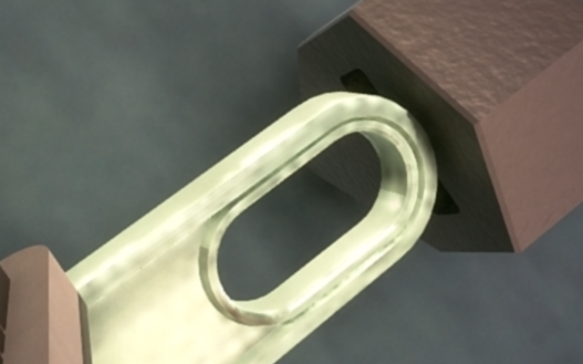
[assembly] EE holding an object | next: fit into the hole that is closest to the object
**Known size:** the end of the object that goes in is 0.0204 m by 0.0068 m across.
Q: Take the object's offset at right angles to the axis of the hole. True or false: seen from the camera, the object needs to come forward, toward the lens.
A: False

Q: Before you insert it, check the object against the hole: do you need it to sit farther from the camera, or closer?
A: Farther

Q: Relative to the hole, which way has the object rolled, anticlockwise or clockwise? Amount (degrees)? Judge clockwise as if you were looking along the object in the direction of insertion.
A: Clockwise, 16°

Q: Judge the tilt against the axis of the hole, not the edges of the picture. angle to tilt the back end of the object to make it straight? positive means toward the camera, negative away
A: -2°
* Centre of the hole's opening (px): x=398, y=143
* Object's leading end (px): x=413, y=132
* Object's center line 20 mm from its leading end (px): x=280, y=235
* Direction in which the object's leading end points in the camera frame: [0.78, -0.58, 0.23]

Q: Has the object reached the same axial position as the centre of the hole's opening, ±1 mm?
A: Yes
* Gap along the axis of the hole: 0 mm
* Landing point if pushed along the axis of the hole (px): x=415, y=130
